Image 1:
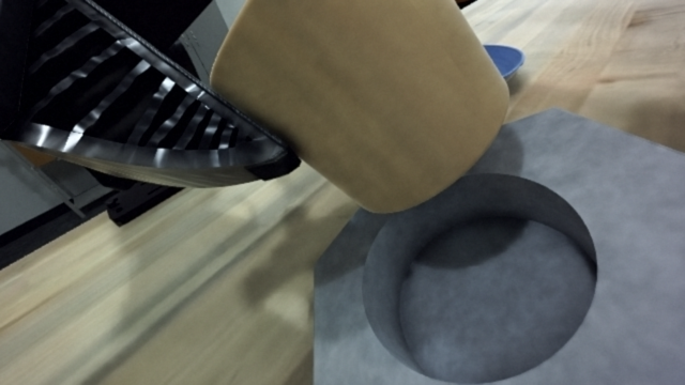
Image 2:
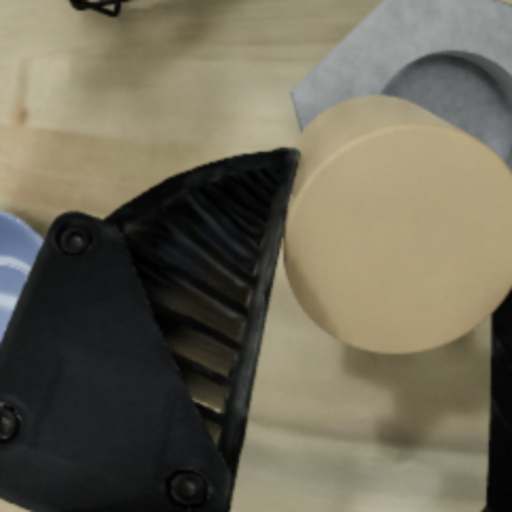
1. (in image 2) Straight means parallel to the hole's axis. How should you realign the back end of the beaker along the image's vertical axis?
Tilt it up

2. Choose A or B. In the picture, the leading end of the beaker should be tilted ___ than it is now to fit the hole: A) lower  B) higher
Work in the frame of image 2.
A

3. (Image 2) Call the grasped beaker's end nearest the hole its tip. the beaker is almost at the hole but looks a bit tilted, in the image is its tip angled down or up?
its tip is angled up.

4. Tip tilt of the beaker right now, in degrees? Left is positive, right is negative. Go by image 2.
+4°

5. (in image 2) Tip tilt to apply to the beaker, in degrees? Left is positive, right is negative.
-4°

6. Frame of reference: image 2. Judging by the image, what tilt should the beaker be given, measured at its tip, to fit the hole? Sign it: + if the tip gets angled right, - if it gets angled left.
4°

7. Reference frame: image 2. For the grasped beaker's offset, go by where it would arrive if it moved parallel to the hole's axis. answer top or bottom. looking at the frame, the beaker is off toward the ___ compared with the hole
bottom

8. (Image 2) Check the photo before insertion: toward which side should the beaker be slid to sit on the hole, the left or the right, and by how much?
The right, 30.3 mm

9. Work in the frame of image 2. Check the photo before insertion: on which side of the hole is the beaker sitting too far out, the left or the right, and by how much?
The left, 30.3 mm
